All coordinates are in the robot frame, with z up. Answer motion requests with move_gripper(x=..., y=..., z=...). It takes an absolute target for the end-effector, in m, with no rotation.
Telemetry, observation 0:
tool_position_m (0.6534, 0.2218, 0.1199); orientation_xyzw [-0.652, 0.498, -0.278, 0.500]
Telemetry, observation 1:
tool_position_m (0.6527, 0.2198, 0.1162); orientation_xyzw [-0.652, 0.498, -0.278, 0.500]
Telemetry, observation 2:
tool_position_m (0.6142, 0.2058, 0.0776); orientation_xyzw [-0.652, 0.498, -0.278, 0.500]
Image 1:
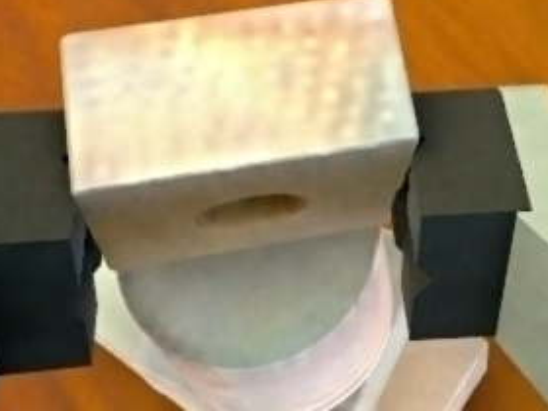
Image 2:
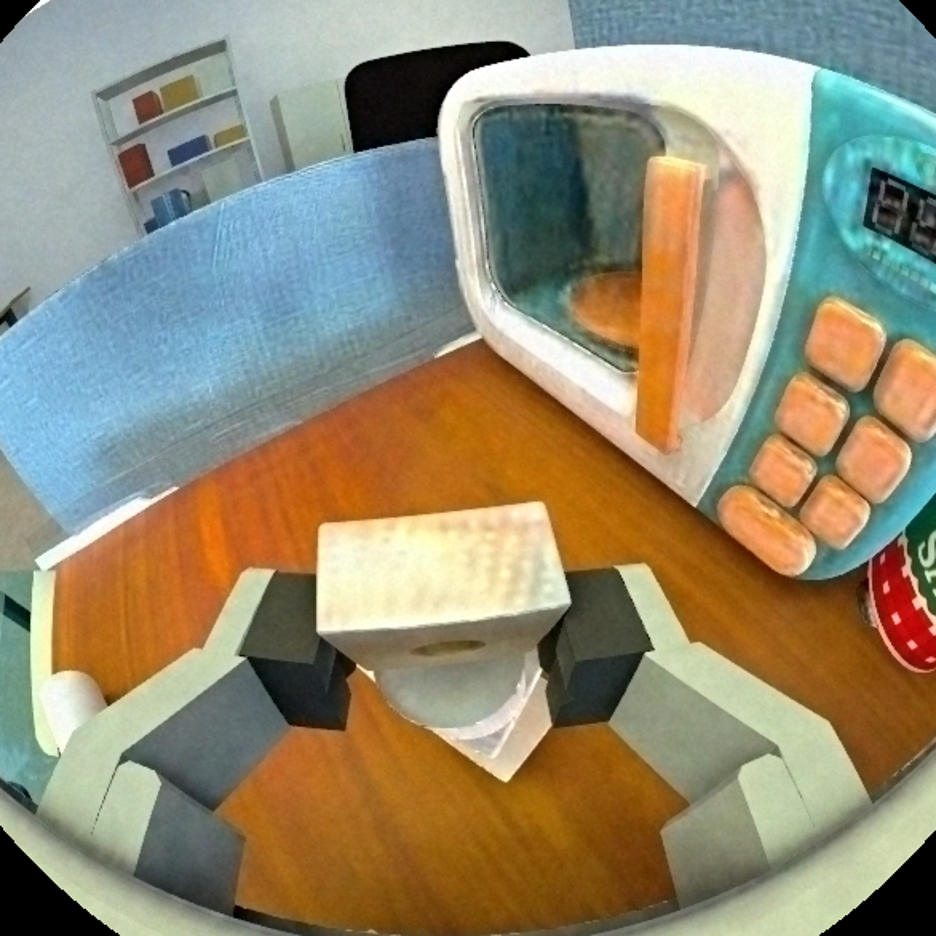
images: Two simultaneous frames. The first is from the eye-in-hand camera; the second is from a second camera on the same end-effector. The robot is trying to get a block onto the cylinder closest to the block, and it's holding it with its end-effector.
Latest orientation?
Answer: [-0.652, 0.498, -0.278, 0.500]

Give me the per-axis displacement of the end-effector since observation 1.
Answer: (-0.0385, -0.0140, -0.0386)

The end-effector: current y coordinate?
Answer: 0.2058

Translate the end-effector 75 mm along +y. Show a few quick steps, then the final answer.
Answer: Now at (0.6142, 0.2058, 0.0776)
Move by (0.0000, 0.0750, 0.0000)
x: 0.6142 + 0.0000 = 0.6142
y: 0.2058 + 0.0750 = 0.2808
z: 0.0776 + 0.0000 = 0.0776
=> move_gripper(x=0.6142, y=0.2808, z=0.0776)
